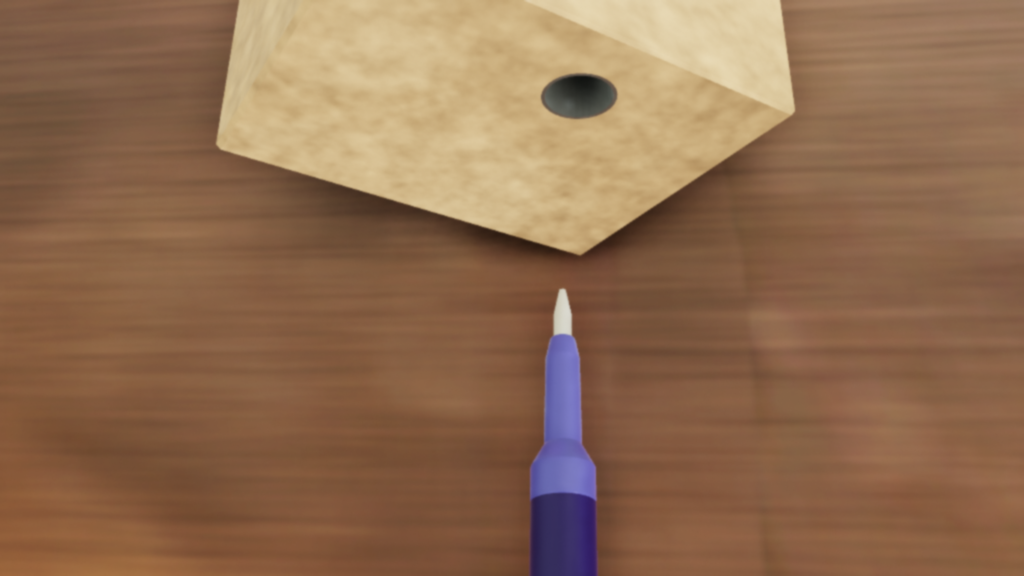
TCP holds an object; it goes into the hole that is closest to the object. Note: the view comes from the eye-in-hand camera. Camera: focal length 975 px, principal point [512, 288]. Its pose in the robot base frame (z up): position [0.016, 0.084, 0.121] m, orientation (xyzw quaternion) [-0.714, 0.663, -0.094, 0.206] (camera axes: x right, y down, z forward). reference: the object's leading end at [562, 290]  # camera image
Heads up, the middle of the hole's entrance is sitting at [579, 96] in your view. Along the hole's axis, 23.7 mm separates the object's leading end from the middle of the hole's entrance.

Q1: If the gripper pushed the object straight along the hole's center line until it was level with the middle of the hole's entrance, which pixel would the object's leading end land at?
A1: [559, 78]

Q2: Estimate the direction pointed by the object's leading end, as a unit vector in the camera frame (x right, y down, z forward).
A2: [0.02, -0.86, 0.51]

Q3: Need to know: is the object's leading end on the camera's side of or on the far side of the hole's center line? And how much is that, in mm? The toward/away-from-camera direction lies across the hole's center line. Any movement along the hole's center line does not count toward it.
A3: camera's side, 3.2 mm

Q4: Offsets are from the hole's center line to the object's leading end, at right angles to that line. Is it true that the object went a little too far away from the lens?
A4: No

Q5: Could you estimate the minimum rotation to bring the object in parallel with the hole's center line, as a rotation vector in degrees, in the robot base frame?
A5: [1, -6, 0]

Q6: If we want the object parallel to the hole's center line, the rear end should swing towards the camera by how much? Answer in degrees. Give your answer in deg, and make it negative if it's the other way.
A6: -6

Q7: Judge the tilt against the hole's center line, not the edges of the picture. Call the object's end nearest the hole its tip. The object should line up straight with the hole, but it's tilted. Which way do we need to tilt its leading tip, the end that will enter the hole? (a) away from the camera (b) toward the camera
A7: b

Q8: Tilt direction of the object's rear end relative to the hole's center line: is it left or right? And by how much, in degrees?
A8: 0 deg

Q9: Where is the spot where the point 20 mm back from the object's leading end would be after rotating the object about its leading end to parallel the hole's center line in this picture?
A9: [565, 509]

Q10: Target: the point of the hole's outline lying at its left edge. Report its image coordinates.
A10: [544, 97]

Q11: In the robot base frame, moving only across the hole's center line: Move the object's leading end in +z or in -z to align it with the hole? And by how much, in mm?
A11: -z, 3.3 mm

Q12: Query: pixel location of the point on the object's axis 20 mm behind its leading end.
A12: [563, 503]
